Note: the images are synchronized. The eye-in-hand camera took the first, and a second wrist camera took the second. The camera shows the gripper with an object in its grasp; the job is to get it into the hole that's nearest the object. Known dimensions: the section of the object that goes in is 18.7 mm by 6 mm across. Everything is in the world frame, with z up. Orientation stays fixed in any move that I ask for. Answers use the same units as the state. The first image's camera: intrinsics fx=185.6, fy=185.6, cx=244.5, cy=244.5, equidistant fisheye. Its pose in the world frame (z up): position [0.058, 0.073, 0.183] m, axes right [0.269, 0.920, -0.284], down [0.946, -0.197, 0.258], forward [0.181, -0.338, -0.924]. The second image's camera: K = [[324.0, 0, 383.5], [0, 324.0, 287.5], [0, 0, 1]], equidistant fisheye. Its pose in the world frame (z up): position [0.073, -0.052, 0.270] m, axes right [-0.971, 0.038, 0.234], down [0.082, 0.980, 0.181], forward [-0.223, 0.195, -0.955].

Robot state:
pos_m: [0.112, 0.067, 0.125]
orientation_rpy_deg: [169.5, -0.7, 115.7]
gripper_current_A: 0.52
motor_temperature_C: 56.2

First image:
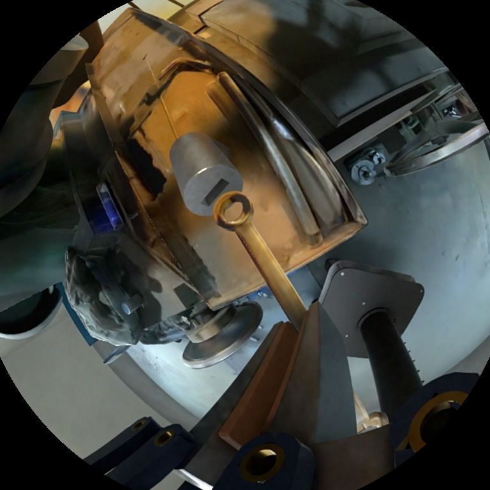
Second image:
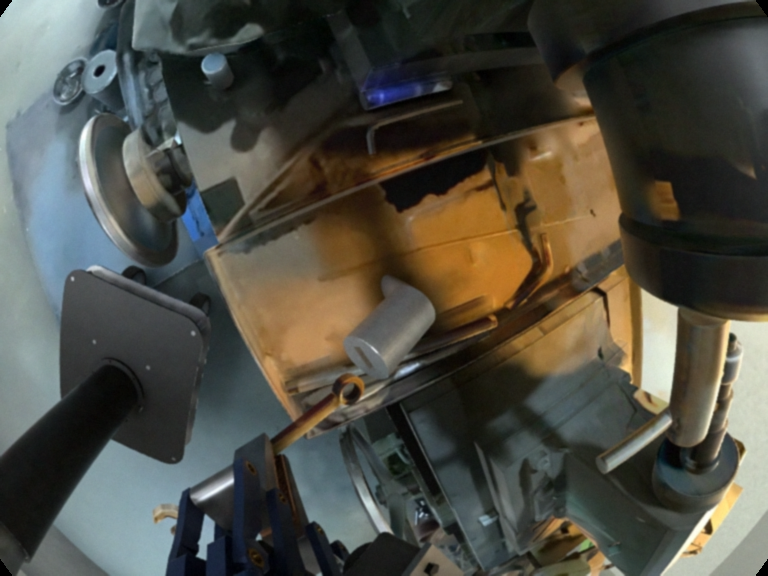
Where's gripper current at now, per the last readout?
0.52 A
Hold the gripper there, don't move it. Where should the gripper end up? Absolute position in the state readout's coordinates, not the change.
[0.112, 0.067, 0.125]
